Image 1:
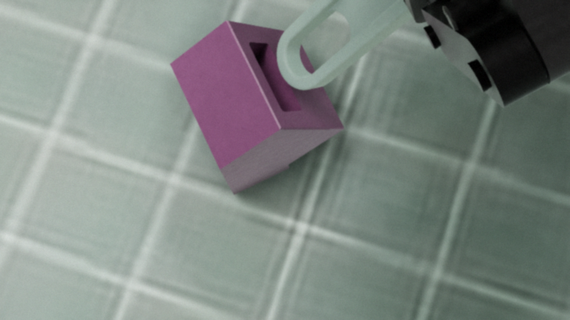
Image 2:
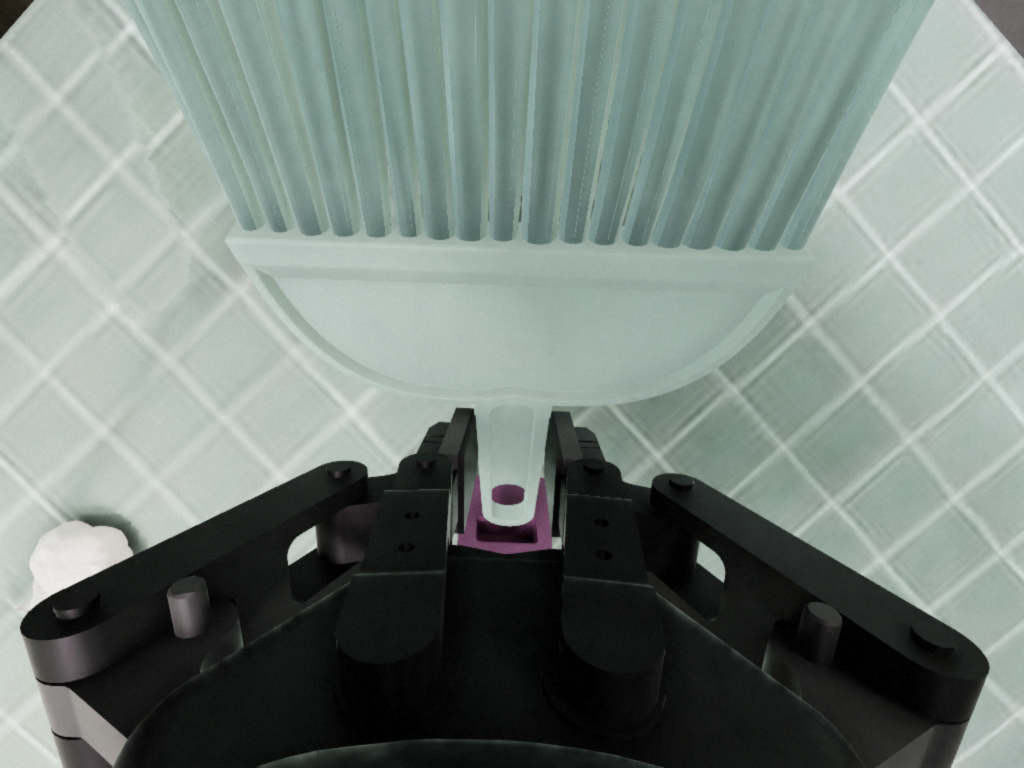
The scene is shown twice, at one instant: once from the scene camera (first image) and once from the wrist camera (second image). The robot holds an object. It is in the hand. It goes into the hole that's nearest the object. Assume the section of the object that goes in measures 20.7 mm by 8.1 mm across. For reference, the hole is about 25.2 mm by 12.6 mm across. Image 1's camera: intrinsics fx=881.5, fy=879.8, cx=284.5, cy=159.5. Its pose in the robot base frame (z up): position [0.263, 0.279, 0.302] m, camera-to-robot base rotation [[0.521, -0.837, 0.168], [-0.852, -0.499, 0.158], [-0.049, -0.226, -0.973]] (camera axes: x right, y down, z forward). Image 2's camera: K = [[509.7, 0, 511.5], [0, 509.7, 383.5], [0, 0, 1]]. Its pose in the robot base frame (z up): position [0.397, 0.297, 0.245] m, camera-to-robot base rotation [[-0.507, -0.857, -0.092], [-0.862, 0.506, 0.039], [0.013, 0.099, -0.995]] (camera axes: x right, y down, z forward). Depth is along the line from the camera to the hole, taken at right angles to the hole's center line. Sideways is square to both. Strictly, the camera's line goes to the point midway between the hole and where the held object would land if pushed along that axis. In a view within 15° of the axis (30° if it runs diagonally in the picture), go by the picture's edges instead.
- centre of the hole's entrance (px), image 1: (275,76)
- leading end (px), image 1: (287,72)
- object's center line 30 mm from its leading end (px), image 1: (351,17)
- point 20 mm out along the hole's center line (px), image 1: (325,41)
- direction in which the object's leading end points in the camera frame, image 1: [-0.62, 0.48, 0.63]
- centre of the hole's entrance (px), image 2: (506,529)
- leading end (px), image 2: (506,517)
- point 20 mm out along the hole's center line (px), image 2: (508,496)
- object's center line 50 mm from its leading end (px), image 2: (510,450)
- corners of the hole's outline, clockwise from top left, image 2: (477,515), (536,517), (537,543), (475,541)
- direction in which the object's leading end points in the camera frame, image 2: [-0.03, 0.65, 0.76]
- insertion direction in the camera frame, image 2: [-0.05, 0.80, 0.60]
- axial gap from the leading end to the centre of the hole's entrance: 2.4 mm
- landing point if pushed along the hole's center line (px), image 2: (506,521)
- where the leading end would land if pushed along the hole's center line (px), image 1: (281,77)
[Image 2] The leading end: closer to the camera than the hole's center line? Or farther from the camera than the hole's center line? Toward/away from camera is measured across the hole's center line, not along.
farther
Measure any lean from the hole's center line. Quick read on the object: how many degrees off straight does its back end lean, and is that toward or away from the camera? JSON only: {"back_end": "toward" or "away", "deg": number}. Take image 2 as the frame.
{"back_end": "toward", "deg": 12}
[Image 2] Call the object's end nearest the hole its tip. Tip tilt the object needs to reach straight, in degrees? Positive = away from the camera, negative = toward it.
-12°
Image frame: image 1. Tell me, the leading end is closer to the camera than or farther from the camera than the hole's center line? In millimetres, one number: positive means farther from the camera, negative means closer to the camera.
3.6
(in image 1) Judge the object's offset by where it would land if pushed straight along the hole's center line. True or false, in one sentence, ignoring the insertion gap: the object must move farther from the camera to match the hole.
False, it must not move farther from the camera.
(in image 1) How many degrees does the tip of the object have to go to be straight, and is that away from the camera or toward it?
11°, toward the camera
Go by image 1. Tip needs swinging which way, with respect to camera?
Toward the camera.
